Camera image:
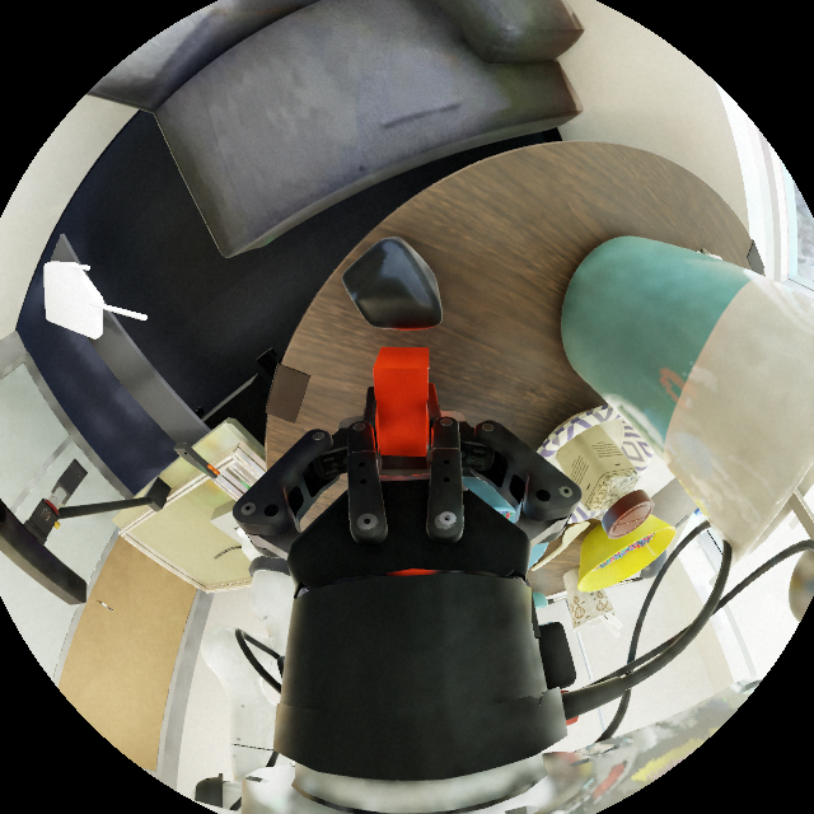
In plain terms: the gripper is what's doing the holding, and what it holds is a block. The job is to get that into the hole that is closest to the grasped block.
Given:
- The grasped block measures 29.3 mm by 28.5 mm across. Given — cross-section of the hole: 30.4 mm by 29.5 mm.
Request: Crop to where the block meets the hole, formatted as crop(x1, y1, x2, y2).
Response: crop(320, 320, 500, 500)
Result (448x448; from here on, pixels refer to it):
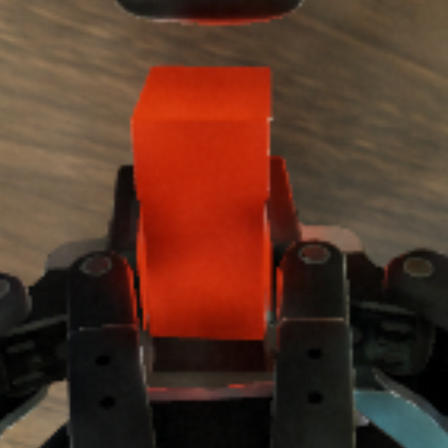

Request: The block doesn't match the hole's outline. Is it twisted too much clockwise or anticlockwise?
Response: clockwise

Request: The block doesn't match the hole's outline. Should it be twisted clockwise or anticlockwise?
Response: anticlockwise

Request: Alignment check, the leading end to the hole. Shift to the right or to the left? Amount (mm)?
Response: 0 mm

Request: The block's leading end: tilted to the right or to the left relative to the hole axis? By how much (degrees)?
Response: 3° right

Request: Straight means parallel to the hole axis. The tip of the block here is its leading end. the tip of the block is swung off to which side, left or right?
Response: right

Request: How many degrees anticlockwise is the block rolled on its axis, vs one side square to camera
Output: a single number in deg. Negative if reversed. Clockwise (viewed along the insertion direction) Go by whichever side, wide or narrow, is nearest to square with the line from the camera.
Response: -5

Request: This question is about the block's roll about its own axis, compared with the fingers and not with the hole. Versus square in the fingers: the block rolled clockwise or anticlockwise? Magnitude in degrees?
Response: 7° clockwise

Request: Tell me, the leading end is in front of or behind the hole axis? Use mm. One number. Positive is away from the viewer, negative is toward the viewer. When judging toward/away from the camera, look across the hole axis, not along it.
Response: +9

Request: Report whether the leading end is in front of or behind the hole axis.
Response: behind
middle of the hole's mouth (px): [210, 330]
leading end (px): [210, 302]
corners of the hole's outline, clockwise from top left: [153, 291], [263, 291], [275, 372], [150, 372]
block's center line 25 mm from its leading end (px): [208, 221]
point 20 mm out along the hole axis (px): [213, 266]
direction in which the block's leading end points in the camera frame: [0.02, 0.84, 0.55]
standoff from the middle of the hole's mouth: 2 mm
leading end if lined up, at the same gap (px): [211, 324]
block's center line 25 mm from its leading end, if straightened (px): [214, 221]
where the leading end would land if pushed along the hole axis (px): [210, 307]
